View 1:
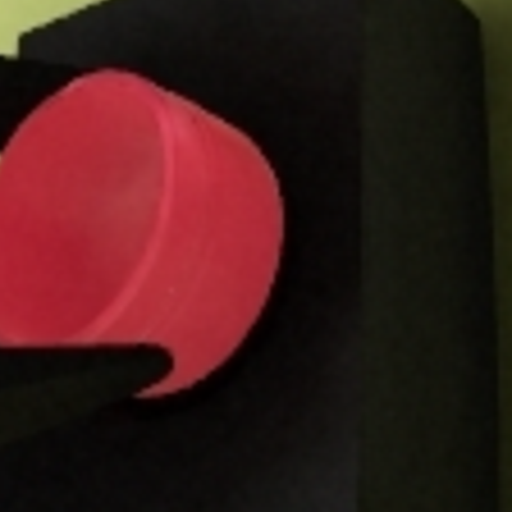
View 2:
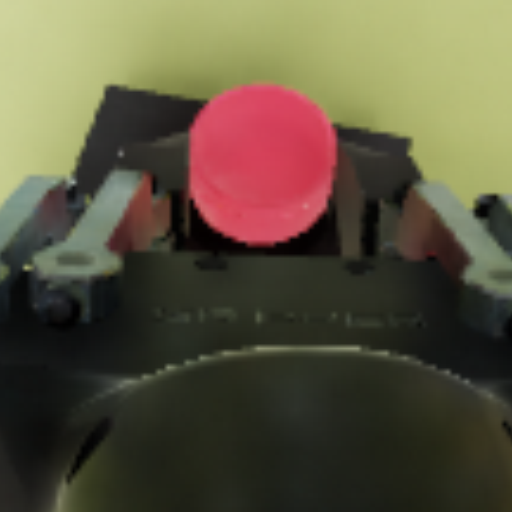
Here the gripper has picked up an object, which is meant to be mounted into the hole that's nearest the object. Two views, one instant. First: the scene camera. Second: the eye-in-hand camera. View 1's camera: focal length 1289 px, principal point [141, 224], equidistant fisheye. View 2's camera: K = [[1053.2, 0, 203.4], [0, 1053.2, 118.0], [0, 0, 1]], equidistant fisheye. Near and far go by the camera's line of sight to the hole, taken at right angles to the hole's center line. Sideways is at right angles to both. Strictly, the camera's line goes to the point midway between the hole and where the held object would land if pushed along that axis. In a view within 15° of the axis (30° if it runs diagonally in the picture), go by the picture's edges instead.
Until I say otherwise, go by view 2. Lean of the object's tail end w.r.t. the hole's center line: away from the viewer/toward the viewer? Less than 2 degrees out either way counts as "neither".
Toward
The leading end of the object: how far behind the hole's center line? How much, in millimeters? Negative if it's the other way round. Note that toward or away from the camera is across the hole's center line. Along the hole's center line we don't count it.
3.1
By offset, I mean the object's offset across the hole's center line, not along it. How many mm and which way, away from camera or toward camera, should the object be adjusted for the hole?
3.1 mm toward the camera.
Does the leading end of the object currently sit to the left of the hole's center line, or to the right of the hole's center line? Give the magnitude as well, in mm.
Right, 0.8 mm
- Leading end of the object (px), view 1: [181, 262]
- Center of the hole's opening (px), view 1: [167, 270]
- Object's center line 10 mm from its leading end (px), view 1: [118, 235]
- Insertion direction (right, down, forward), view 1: [0.63, 0.36, 0.69]
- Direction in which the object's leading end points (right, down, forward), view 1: [0.70, 0.32, 0.64]
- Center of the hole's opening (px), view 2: [256, 199]
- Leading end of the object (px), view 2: [260, 185]
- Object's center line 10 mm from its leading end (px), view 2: [261, 162]
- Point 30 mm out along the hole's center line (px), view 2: [258, 117]
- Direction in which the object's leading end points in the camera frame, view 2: [0.02, 0.55, 0.84]
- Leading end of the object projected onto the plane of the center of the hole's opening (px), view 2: [260, 188]
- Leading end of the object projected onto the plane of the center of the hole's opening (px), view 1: [189, 266]
